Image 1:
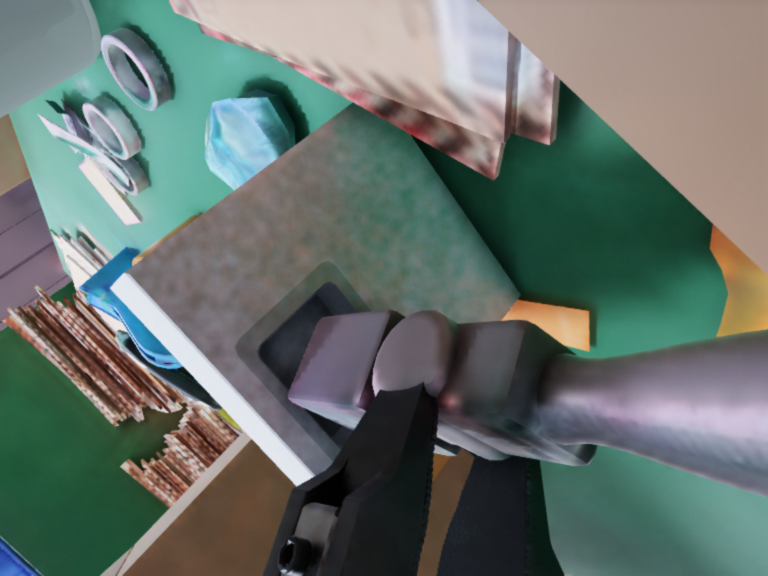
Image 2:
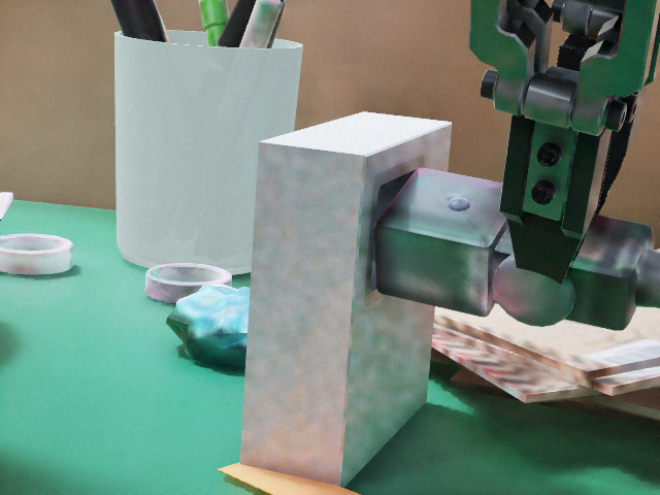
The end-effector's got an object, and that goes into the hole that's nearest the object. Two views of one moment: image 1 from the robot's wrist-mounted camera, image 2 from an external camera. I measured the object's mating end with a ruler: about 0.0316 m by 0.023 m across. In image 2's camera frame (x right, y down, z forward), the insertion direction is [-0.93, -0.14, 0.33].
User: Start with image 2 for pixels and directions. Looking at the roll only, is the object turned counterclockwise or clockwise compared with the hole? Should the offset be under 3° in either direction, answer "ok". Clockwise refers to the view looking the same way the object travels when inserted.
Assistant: counterclockwise

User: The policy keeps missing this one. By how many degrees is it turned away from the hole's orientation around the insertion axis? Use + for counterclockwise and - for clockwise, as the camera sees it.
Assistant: 22.4°

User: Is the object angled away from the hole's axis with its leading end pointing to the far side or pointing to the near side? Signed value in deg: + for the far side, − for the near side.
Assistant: 3.0

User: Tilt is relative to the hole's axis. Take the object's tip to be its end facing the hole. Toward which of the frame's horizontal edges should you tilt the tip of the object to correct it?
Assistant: Toward the bottom edge

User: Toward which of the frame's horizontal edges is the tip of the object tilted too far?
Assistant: Toward the top edge

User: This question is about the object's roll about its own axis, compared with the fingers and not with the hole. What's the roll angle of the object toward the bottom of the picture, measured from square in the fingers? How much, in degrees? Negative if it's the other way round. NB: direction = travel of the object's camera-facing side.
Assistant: 0.2

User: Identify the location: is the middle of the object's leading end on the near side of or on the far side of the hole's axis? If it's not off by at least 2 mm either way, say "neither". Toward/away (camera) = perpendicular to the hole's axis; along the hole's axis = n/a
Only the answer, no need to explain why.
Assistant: near side
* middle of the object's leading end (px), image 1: [348, 380]
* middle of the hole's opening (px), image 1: [337, 365]
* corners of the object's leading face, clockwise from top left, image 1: [317, 315], [404, 364], [378, 441], [283, 398]
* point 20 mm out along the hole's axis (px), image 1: [377, 365]
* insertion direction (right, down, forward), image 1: [-0.53, 0.12, 0.84]
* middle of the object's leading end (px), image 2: [395, 228]
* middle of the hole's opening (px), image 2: [395, 227]
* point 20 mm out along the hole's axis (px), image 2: [466, 238]
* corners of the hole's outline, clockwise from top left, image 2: [378, 186], [419, 167], [411, 264], [370, 293]
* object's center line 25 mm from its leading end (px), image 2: [483, 247]
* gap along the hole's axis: 1.3 mm
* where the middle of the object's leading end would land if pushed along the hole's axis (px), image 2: [390, 227]
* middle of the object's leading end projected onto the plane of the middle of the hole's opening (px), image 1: [346, 380]

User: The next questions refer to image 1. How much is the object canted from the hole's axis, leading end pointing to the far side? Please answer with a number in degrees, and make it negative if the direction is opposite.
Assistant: -4.6

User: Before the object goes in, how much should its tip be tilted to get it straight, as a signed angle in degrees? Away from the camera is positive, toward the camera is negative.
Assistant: +4.6°

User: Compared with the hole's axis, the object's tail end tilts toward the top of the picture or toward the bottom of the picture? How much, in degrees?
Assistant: 0.7° down
